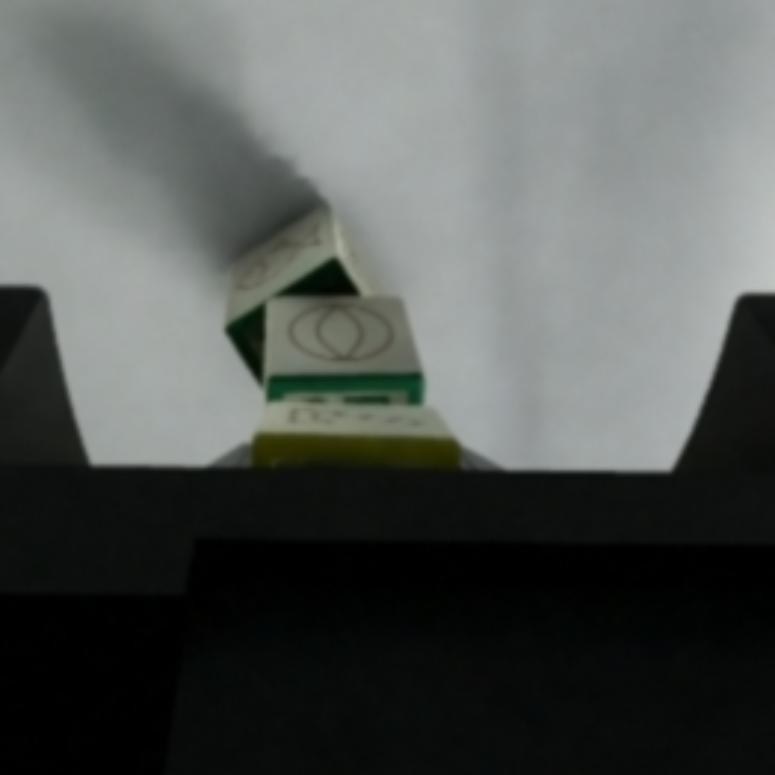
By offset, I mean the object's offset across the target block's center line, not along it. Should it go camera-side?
No.
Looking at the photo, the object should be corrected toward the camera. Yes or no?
No
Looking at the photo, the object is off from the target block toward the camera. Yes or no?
Yes
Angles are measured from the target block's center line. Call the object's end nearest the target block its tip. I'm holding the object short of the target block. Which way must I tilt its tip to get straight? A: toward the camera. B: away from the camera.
A
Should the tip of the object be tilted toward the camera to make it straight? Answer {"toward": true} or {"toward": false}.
{"toward": true}
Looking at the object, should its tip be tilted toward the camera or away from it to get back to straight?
toward
